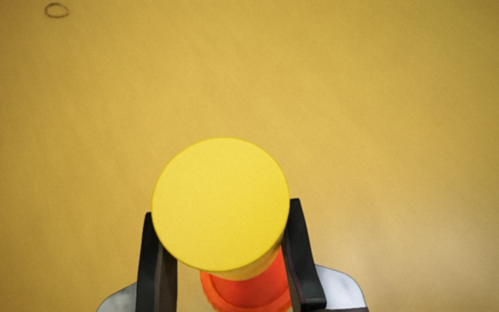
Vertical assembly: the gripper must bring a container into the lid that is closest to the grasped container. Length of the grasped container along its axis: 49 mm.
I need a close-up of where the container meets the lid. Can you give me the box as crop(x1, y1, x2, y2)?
crop(60, 22, 350, 312)
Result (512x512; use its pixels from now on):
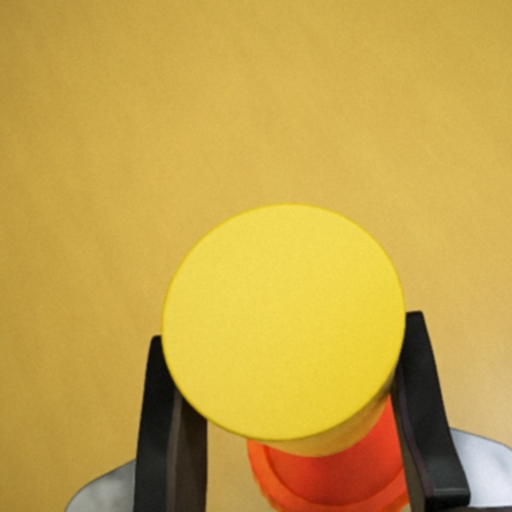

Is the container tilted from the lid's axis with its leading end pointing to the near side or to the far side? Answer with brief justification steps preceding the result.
If it were straight, the container would be seen about 26° from end-on
It's seen about 14° from end-on
Its rear end leans 26 - 14 = 12° to the near side, so its leading end points to the far side
Answer: Far side

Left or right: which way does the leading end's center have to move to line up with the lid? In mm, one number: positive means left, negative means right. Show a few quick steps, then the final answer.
Leading end at [314, 378], lid at [336, 427]
Gap along the axis ≈ 32.0 mm
Pushed straight in, it lands at [331, 431]
Its miss has a component of 5.9 px left
Scale that way ≈ 3.86 px/mm
Offset = 5.9 / 3.86 = 1.5 mm
Answer: -1.5
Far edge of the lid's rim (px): [315, 363]
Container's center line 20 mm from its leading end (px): [303, 356]
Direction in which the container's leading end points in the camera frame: [0.09, 0.39, 0.92]
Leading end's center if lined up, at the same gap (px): [319, 374]
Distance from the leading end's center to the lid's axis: 1.6 mm
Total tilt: 12°
